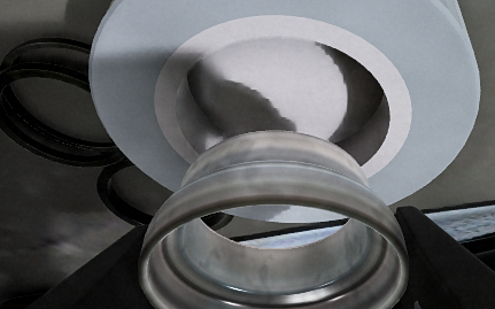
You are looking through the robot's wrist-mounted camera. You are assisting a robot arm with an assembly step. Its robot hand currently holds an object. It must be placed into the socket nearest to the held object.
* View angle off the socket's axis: 47 degrees
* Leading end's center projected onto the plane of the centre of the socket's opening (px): (280, 141)
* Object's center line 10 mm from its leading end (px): (275, 245)

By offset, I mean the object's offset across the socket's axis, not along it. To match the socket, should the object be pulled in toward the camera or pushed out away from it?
Pulled in

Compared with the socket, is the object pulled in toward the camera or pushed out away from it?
Pushed out
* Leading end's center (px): (275, 198)
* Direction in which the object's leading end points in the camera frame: [-0.02, -0.67, 0.74]

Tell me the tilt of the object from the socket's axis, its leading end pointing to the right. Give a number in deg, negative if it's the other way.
-4

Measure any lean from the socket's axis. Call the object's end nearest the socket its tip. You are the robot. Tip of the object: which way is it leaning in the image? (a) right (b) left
b
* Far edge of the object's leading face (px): (271, 251)

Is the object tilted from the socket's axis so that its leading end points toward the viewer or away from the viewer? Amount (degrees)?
Away, 6 degrees

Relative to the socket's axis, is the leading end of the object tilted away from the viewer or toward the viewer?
Away
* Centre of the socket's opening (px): (282, 123)
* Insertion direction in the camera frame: [0.06, -0.74, 0.67]
